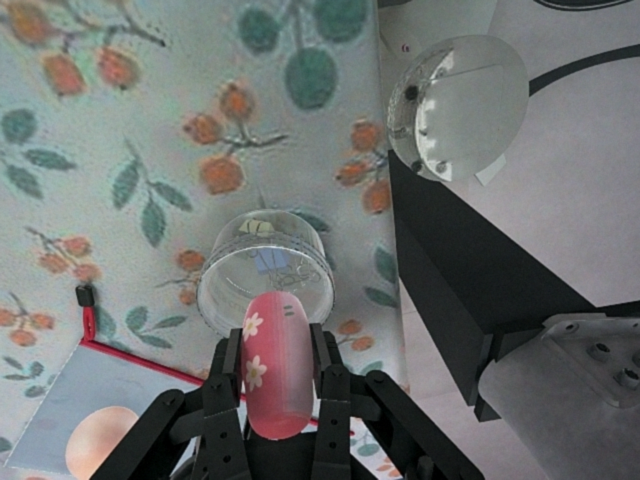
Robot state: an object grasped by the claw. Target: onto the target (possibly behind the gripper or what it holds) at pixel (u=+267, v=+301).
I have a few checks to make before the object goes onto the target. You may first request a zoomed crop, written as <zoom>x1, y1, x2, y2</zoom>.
<zoom>90, 120, 400, 430</zoom>
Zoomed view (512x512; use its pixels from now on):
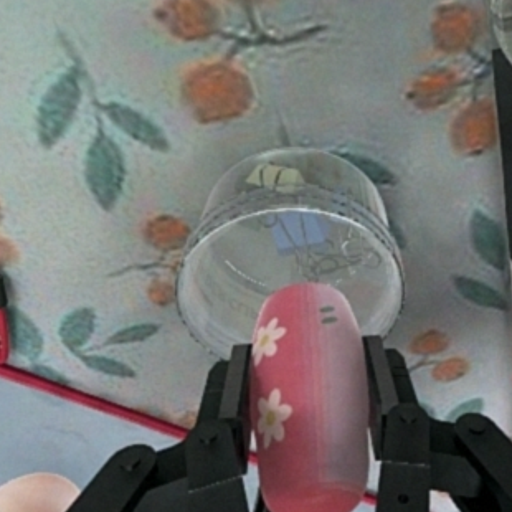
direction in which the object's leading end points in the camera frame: [-0.16, -0.66, 0.74]
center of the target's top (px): [293, 299]
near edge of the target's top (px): [296, 202]
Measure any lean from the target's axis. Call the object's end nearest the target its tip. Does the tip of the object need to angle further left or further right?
Further right
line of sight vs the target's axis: 42°
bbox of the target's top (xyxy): [174, 202, 405, 377]
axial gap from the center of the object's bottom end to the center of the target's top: 13.1 mm
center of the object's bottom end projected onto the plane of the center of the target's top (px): [305, 287]
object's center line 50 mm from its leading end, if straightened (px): [302, 424]
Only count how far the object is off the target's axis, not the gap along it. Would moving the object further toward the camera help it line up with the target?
No
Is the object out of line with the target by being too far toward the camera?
Yes
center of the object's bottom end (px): [305, 310]
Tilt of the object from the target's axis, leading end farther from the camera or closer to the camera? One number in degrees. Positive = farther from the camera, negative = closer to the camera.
-11
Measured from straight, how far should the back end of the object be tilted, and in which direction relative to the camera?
11°, toward the camera
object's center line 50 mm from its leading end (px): [313, 439]
